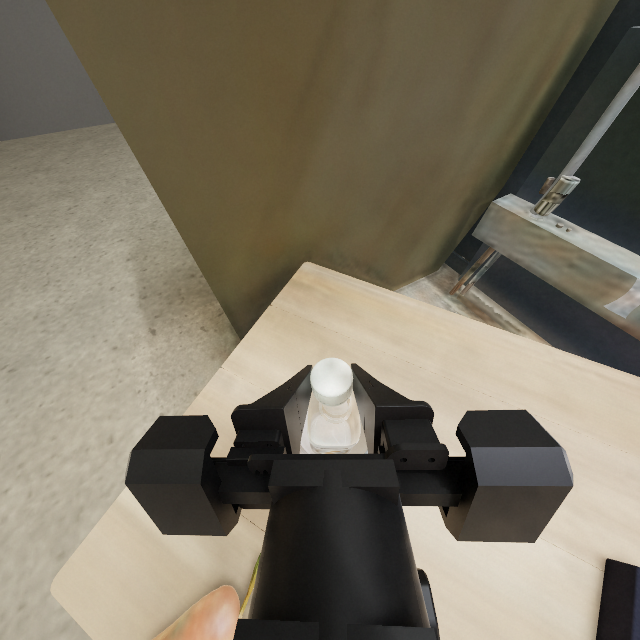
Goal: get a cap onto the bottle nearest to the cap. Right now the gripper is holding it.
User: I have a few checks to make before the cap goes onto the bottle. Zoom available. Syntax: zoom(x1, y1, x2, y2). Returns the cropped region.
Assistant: zoom(280, 340, 380, 440)
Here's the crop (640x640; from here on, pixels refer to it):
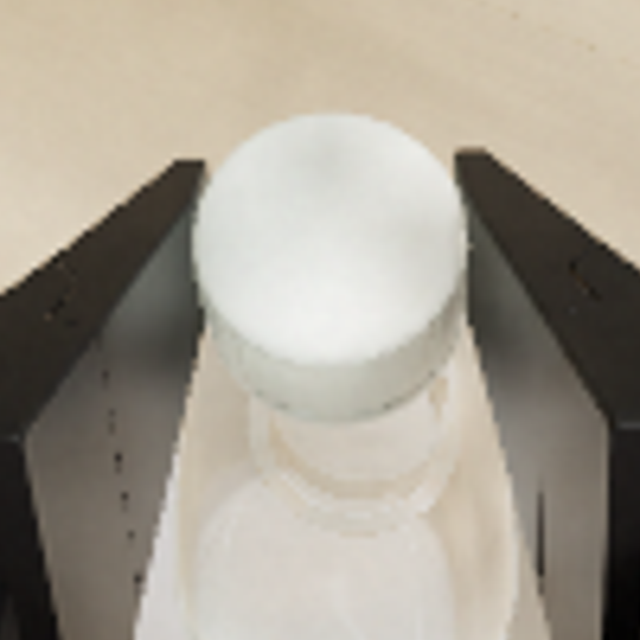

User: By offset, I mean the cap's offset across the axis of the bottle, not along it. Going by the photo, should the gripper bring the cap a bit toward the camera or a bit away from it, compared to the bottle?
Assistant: A bit toward the camera, 5.9 mm.

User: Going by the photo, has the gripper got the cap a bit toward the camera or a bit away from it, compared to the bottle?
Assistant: A bit away from the camera, 5.9 mm.

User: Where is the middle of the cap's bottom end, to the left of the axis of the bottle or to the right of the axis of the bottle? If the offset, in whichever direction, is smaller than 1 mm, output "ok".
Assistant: Left

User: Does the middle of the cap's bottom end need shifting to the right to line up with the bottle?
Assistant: Yes

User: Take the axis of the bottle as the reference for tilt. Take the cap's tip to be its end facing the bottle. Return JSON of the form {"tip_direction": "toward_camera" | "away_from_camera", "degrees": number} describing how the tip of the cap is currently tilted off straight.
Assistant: {"tip_direction": "toward_camera", "degrees": 5}

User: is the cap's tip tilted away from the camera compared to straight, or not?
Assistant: no
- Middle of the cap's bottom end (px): [335, 298]
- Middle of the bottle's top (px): [360, 381]
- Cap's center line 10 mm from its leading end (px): [332, 263]
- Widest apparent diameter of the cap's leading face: 258 px
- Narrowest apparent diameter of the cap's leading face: 244 px
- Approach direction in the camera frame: [0.00, 0.57, 0.83]
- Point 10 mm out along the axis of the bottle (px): [365, 358]
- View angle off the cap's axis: 24°
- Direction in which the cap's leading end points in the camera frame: [0.08, 0.64, 0.76]

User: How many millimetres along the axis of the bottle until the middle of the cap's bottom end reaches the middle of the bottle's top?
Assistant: Unclear from this far: probably 1 to 23 mm. A closer look would settle it.
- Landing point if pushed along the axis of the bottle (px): [331, 330]
